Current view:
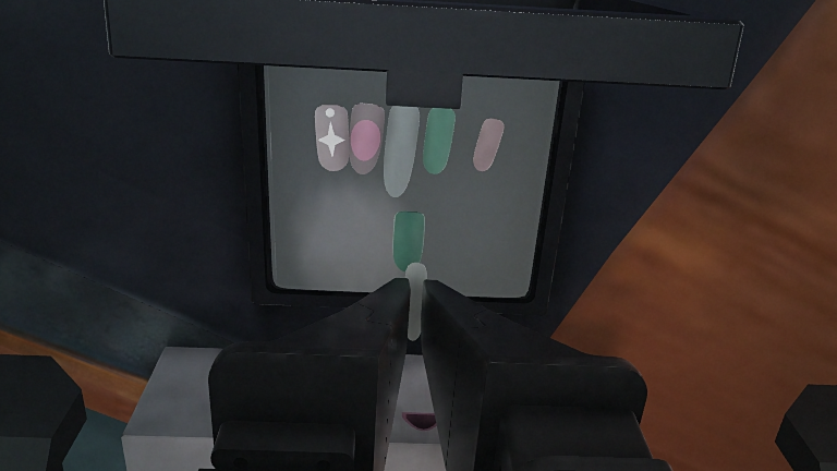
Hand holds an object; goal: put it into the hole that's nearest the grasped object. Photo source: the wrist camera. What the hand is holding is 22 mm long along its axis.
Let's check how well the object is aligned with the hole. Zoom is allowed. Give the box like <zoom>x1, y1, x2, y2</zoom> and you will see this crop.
<zoom>230, 180, 510, 460</zoom>
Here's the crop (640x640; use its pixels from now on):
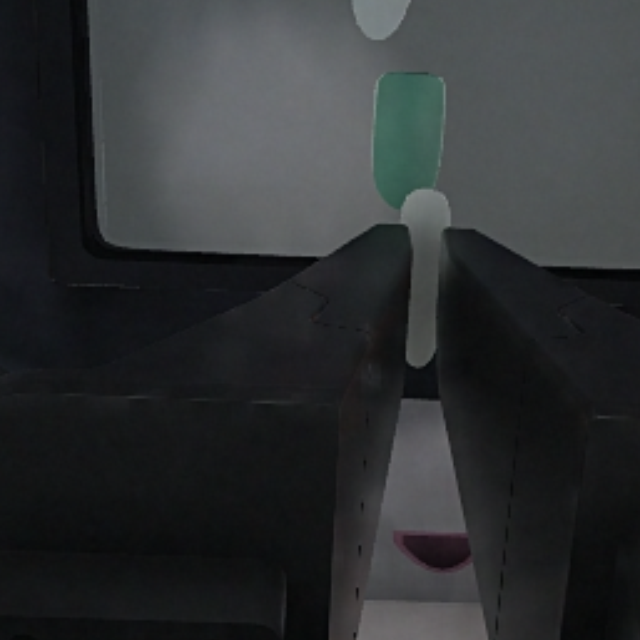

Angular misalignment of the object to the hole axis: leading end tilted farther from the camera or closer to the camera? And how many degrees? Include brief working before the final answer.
If it were straight, the object would be seen about 54° from end-on
It's seen about 70° from end-on
Its tail end leans 70 - 54 = 16° farther from the camera, so its leading end points closer to the camera
Answer: closer, 16°

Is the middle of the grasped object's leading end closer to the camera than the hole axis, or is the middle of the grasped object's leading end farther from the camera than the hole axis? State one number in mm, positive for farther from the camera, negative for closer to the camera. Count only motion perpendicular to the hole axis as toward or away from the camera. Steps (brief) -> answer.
Leading end at (417, 366), hole at (441, 552)
Gap along the axis ≈ 33.1 mm
Pushed straight in, it lands at (403, 575)
Its miss has a component of 25.7 px closer to the camera
Scale that way ≈ 5.31 px/mm
Offset = 25.7 / 5.31 = 4.8 mm
Answer: -4.8

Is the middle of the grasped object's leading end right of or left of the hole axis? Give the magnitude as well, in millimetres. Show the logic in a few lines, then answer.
Leading end at (417, 366), hole at (441, 552)
Gap along the axis ≈ 33.1 mm
Pushed straight in, it lands at (403, 575)
Its miss has a component of 35.9 px left
Scale that way ≈ 7.64 px/mm
Offset = 35.9 / 7.64 = 4.7 mm
Answer: left, 4.7 mm
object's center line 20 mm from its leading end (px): (426, 205)
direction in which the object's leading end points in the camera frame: [-0.05, 0.98, 0.20]
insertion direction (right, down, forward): [-0.06, 0.89, 0.46]
